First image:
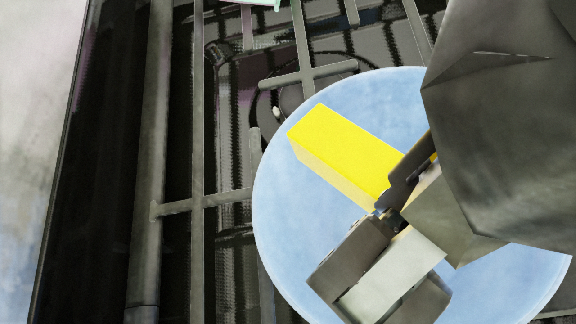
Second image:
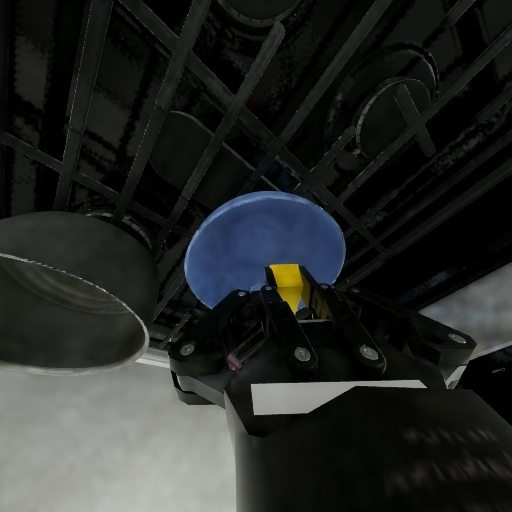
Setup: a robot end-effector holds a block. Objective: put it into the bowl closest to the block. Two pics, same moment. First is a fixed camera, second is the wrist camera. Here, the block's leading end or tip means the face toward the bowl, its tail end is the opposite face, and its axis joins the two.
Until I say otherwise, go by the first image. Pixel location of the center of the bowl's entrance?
(398, 189)
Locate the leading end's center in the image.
(365, 181)
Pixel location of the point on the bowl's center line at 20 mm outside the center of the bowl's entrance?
(399, 173)
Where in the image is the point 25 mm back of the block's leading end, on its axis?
(358, 155)
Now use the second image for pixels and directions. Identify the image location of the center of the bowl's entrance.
(267, 273)
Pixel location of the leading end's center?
(279, 289)
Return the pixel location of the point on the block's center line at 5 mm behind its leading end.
(280, 293)
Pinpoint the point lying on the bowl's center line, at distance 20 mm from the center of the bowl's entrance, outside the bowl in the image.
(270, 287)
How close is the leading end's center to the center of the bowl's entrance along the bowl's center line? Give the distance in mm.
13 mm
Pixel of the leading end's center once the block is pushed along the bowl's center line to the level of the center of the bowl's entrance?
(277, 281)
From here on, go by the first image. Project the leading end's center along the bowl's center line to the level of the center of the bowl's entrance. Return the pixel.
(366, 191)
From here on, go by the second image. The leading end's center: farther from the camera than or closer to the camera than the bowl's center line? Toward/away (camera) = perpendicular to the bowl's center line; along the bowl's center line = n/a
Farther
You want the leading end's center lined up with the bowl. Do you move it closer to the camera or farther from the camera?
Closer
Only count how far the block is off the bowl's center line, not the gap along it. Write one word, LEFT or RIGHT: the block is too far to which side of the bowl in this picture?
RIGHT
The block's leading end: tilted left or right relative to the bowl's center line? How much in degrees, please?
Right, 3.0°
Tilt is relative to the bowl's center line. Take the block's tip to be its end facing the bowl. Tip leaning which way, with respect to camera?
Toward the camera.
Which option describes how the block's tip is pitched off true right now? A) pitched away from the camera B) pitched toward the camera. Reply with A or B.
B
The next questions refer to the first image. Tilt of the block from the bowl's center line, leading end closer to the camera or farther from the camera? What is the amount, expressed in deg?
Closer, 5.5°
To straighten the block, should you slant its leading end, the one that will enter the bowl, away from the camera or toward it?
away
